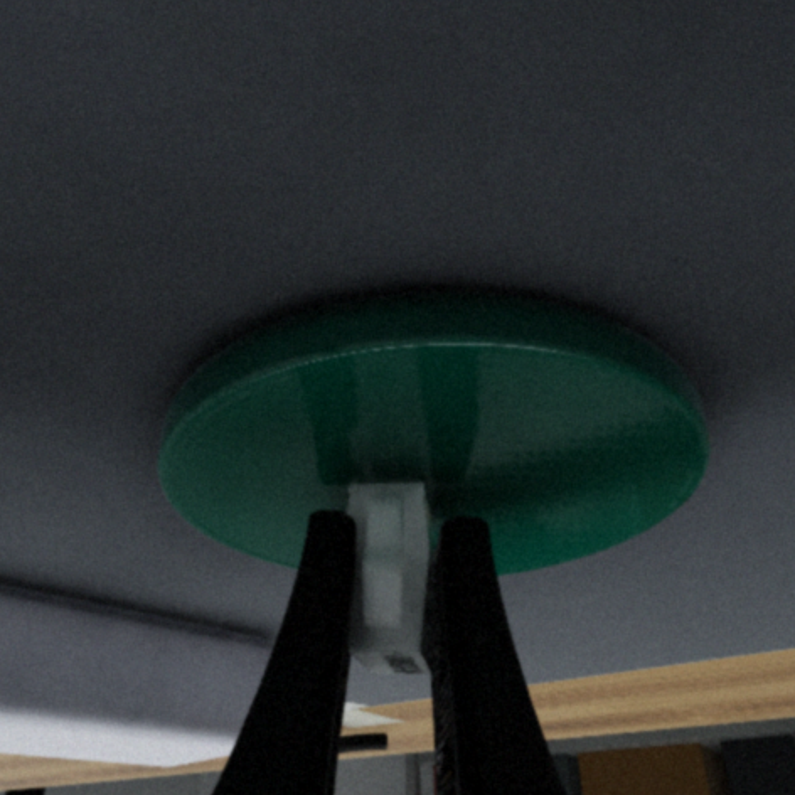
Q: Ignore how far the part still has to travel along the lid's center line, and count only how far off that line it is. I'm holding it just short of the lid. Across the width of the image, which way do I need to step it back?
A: To the right.
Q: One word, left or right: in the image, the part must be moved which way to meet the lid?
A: right
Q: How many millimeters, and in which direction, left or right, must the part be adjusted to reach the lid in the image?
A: 5.8 mm, right
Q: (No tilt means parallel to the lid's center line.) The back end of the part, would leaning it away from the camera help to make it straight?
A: No
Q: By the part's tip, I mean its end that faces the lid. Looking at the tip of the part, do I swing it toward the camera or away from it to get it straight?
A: Away
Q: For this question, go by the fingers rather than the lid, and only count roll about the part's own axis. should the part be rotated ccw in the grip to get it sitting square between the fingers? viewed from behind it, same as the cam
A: no
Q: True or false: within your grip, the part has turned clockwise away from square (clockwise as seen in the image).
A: False
